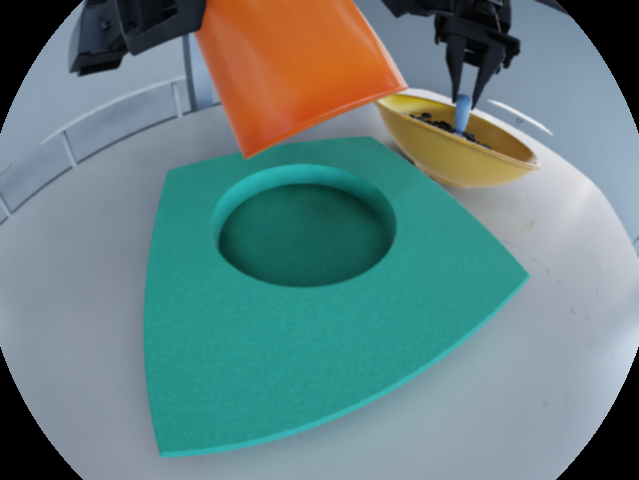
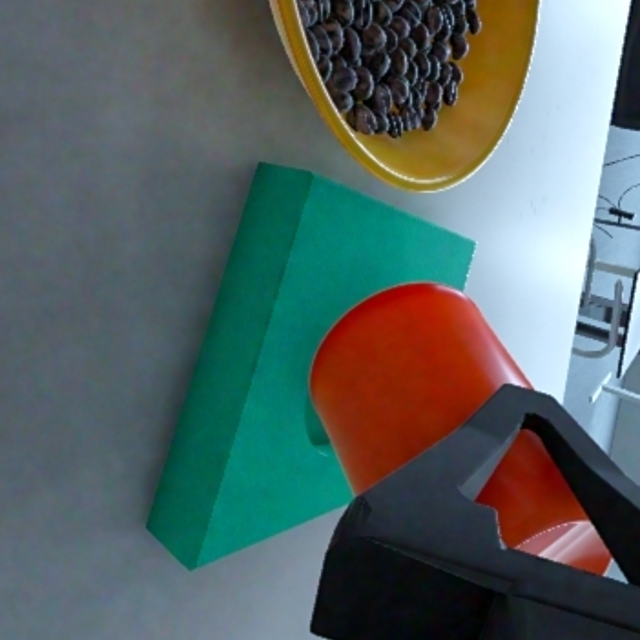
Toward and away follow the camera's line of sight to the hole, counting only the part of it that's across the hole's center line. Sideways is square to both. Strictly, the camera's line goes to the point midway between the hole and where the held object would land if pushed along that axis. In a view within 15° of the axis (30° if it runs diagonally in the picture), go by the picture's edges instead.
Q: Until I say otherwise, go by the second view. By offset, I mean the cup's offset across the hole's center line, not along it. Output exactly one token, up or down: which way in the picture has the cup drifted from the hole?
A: up

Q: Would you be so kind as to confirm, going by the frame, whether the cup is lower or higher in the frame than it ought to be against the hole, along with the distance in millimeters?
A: Higher, 9.8 mm

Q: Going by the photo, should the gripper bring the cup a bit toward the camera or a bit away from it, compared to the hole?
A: A bit away from the camera, 21.3 mm.

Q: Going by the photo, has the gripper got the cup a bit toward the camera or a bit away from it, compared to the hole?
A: A bit toward the camera, 21.3 mm.

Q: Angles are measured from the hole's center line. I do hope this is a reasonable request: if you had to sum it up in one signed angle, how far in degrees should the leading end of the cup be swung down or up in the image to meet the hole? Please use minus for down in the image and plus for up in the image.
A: -25°

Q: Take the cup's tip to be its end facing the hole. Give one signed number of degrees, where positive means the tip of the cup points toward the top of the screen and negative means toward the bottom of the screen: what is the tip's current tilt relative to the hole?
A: 25

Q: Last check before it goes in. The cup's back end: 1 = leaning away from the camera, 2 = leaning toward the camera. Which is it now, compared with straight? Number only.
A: 2

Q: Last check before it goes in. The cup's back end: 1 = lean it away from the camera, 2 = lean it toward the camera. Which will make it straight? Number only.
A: 1
